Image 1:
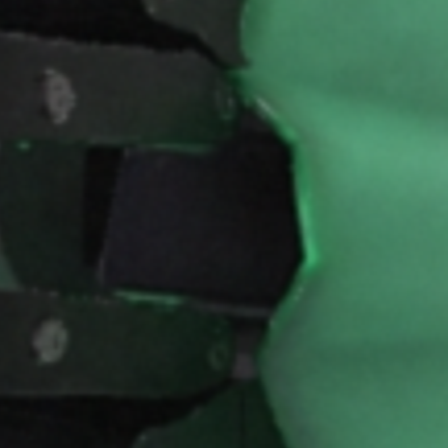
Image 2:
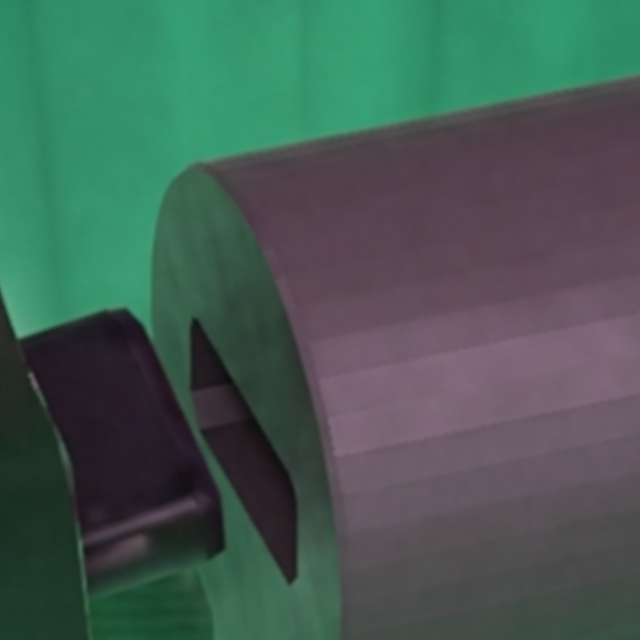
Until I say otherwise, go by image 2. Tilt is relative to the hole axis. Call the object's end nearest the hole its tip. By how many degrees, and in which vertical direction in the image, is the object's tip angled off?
6° up
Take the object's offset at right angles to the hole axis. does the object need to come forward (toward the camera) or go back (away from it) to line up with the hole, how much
forward, 3.8 mm
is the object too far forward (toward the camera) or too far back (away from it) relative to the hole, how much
too far back, 3.8 mm
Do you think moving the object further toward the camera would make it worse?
No
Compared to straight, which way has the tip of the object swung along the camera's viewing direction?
Toward the camera
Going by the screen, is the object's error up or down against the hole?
The error is up on the screen.
